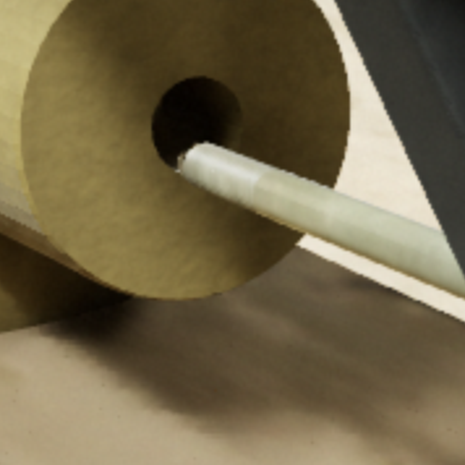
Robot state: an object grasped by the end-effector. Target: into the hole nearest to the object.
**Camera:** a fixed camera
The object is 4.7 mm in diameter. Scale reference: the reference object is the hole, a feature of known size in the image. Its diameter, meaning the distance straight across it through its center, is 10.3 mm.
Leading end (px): (191, 160)
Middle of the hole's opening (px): (198, 126)

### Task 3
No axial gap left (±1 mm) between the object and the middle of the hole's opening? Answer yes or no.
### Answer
No
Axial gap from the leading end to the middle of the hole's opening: 3.9 mm
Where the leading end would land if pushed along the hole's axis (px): (171, 152)
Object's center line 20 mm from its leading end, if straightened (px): (305, 206)

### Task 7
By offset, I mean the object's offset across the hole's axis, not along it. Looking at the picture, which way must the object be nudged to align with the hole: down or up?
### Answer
Up

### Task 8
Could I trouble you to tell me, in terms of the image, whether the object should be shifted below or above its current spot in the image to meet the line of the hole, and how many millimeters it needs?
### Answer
Above, 3.5 mm

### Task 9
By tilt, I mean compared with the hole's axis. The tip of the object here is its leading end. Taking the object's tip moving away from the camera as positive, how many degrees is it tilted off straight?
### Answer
3°

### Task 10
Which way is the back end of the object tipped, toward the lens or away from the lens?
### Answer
Toward the lens

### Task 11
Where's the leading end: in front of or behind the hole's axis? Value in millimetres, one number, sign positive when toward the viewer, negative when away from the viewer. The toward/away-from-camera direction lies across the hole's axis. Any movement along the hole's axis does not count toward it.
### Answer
1.8
